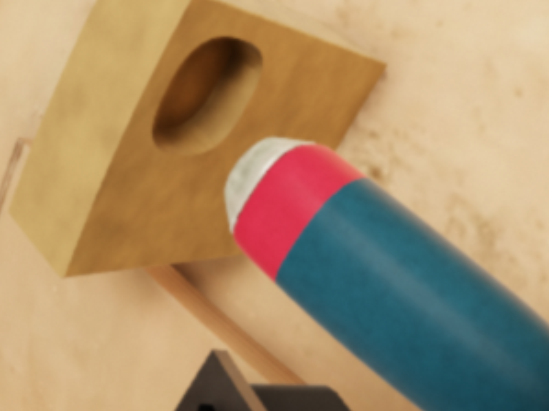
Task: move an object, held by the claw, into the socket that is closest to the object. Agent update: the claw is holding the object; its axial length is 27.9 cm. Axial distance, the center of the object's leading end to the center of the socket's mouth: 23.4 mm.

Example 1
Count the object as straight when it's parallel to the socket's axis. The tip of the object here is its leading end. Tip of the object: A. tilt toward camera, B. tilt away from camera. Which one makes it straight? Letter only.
B
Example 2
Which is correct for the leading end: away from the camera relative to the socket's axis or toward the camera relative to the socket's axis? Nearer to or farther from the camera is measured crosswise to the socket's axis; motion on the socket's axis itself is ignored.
Toward
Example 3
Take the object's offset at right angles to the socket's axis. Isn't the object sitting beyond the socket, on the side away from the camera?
No
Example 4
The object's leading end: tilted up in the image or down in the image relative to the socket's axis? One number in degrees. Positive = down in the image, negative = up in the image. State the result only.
-2
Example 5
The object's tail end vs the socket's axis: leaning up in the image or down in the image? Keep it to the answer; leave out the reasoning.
Down
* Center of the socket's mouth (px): x=209, y=98
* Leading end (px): x=249, y=165
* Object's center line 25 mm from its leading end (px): x=324, y=232
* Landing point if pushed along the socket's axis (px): x=190, y=114
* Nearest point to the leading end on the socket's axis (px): x=268, y=147
